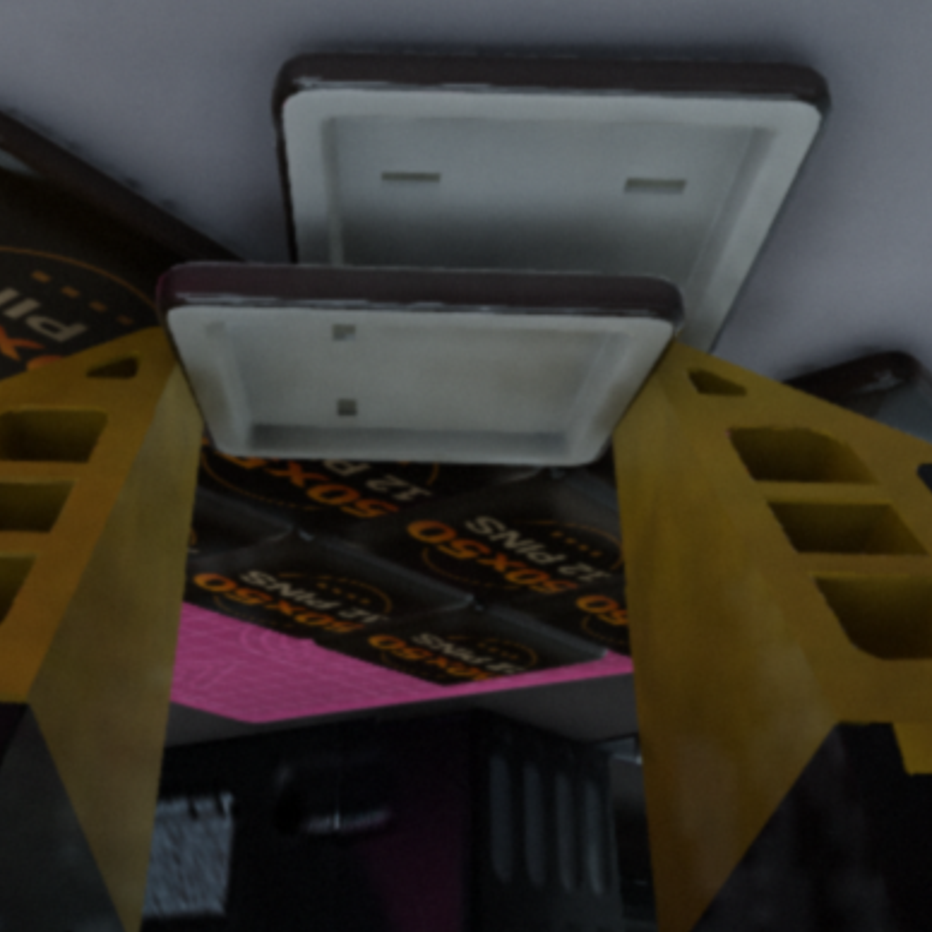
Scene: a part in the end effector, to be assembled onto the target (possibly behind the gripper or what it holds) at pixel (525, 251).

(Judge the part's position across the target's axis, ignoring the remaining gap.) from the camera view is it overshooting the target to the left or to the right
to the left

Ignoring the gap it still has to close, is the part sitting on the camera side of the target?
No

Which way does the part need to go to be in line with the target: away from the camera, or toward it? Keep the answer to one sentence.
It needs to go toward the camera.

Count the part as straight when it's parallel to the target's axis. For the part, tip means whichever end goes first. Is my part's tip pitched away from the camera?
No.

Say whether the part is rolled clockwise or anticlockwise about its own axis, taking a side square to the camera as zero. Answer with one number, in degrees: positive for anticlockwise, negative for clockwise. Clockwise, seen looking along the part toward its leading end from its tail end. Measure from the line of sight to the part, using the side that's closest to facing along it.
-2

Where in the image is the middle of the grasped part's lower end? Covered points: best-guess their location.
x=412, y=347

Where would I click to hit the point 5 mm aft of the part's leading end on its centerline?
x=412, y=388

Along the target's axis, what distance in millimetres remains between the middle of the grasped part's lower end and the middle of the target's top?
5 mm

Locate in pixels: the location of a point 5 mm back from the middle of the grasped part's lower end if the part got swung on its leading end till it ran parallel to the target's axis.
x=411, y=386

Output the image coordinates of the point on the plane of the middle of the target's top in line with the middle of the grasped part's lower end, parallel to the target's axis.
x=413, y=312

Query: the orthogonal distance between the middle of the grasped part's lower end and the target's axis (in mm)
17
